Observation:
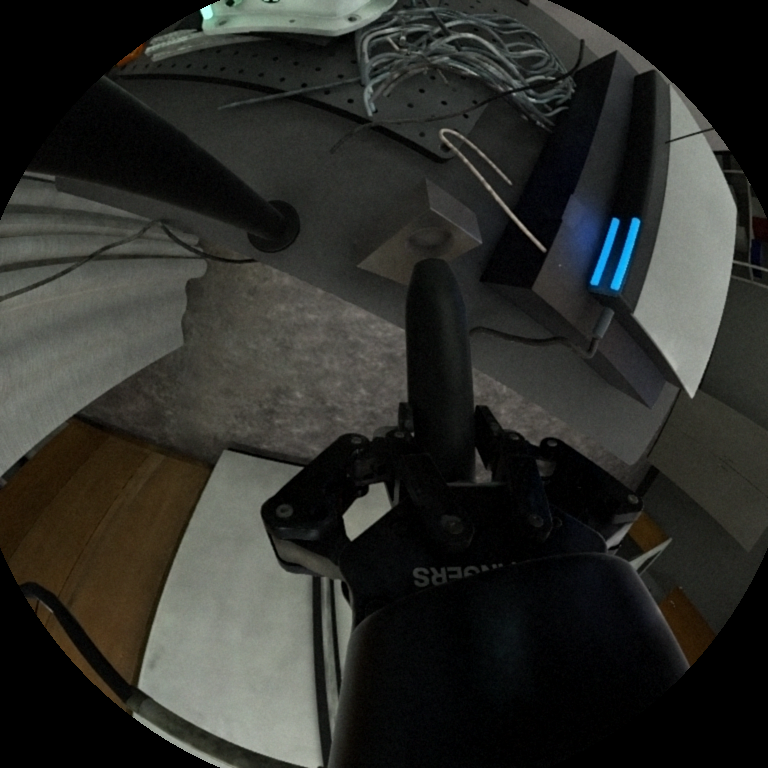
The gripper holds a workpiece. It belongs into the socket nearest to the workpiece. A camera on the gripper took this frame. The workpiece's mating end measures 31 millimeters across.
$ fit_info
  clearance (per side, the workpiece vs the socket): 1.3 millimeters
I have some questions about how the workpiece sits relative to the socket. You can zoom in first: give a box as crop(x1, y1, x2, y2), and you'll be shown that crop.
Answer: crop(340, 120, 620, 400)
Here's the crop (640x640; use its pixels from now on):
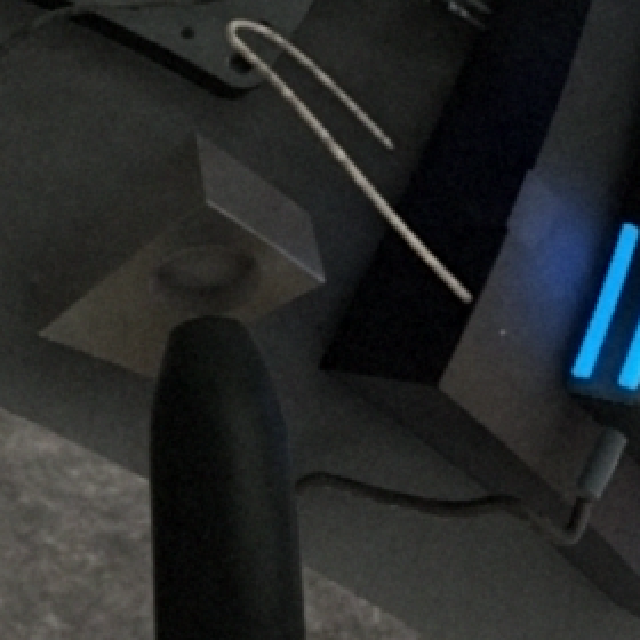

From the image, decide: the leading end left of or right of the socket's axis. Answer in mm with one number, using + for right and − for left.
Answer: -0.9

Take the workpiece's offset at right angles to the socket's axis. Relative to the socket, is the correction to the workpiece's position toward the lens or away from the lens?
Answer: Toward the lens

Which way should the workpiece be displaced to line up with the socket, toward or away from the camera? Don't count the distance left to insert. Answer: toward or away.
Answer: toward

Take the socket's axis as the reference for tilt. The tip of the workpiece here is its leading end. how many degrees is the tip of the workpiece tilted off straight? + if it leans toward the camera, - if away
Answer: +4°

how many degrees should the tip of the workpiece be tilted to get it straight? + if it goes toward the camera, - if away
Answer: -4°
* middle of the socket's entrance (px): [206, 282]
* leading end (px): [208, 334]
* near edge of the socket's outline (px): [201, 245]
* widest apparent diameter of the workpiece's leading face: 86 px
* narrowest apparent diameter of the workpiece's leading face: 42 px
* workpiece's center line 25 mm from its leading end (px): [216, 411]
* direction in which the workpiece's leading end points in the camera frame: [-0.03, -0.99, 0.12]
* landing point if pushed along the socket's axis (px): [204, 298]
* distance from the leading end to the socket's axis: 7.6 mm
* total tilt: 4°
